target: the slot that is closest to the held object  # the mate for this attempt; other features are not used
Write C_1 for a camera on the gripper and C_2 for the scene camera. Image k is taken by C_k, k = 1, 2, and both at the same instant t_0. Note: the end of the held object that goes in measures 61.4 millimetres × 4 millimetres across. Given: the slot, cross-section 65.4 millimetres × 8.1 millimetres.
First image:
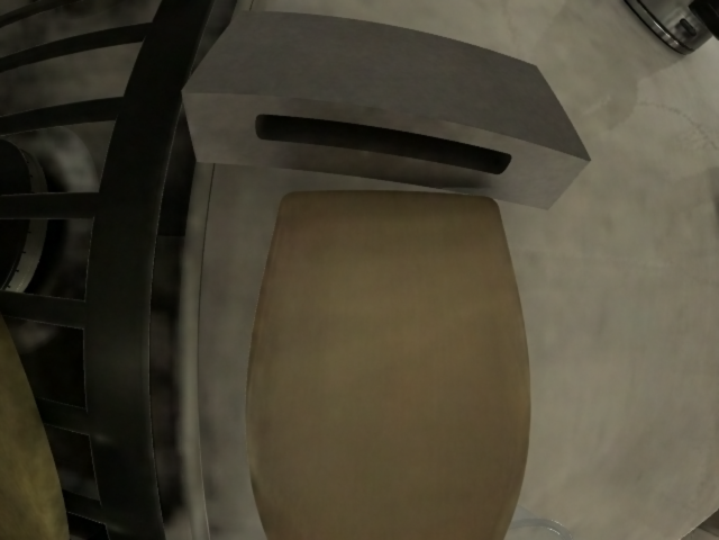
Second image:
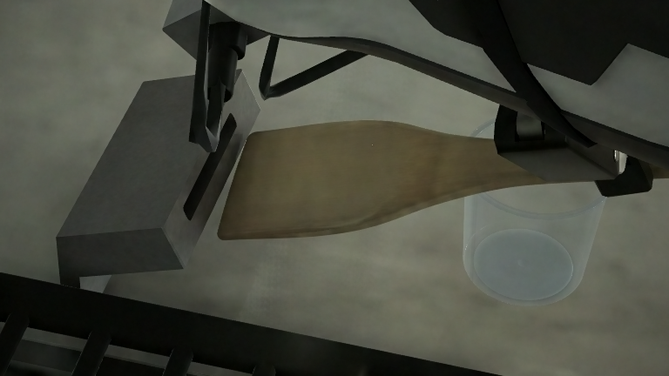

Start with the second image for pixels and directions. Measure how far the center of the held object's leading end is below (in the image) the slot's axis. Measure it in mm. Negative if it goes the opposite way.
9.8
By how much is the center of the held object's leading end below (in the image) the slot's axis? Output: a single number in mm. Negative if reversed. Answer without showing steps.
9.8
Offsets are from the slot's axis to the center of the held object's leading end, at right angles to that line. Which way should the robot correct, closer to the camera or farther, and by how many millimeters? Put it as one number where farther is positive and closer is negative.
-12.5 mm
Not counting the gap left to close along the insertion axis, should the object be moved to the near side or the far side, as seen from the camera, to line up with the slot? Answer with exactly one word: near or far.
near
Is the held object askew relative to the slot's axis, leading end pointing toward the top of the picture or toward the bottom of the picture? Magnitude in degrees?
1.1° up
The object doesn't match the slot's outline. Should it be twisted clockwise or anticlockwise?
clockwise
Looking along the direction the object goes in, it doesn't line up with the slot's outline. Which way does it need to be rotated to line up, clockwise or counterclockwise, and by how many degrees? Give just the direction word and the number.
clockwise 10.7
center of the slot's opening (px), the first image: (389, 142)
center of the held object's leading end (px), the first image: (390, 191)
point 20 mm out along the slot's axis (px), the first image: (392, 204)
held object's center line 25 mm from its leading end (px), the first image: (391, 273)
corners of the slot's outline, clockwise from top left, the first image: (254, 113), (514, 155), (501, 175), (255, 139)
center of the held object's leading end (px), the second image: (231, 185)
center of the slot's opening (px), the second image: (210, 165)
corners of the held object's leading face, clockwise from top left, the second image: (245, 136), (247, 140), (217, 237), (214, 233)
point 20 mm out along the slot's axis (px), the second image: (251, 161)
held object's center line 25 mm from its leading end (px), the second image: (282, 181)
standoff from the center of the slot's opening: 2.4 mm
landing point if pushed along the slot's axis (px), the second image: (226, 186)
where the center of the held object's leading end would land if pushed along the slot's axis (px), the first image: (390, 185)
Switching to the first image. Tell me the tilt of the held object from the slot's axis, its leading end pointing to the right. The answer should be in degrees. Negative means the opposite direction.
0.7
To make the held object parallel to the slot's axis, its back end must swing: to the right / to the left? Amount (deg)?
0.7° right
